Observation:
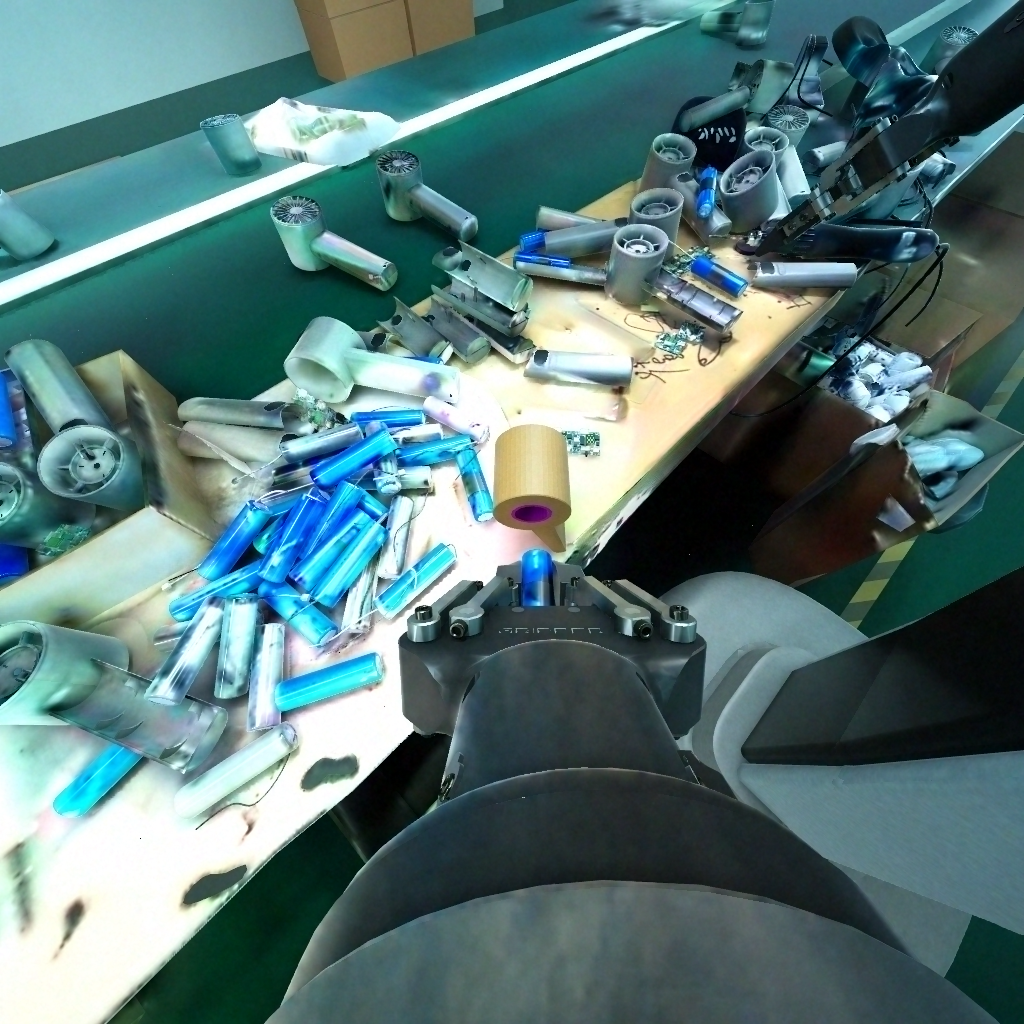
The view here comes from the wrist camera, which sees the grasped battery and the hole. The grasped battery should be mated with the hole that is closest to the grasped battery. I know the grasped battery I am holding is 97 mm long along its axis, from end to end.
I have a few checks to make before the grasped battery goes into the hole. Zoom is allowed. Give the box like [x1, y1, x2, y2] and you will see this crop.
[450, 500, 620, 670]
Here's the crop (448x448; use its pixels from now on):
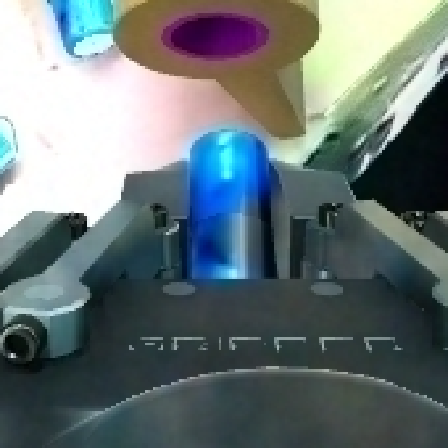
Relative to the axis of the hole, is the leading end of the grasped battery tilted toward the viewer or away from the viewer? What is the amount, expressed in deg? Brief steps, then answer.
If it were straight, the grasped battery would be seen about 70° from end-on
It's seen about 55° from end-on
Its rear end leans 70 - 55 = 15° toward the viewer, so its leading end points away from the viewer
=> Away, 15°
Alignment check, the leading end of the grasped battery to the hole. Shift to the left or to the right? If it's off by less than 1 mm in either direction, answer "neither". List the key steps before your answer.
Leading end at (228, 150), hole at (215, 37)
Gap along the axis ≈ 27.1 mm
Pushed straight in, it lands at (225, 43)
Its miss has a component of 10.2 px to the right
Scale that way ≈ 4.22 px/mm
Offset = 10.2 / 4.22 = 2.4 mm
=> Left
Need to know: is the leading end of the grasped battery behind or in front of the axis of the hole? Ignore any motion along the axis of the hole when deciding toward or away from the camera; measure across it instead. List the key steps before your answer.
Leading end at (228, 150), hole at (215, 37)
Gap along the axis ≈ 27.1 mm
Pushed straight in, it lands at (225, 43)
Its miss has a component of 6.1 px away from the viewer
Scale that way ≈ 1.87 px/mm
Offset = 6.1 / 1.87 = 3.3 mm
=> Behind
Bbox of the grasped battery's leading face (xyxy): [188, 127, 267, 173]
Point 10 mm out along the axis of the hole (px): (216, 76)
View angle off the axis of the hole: 63°
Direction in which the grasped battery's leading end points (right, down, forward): [0.02, -0.75, 0.66]
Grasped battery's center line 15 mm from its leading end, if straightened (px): (229, 215)
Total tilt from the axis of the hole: 15°
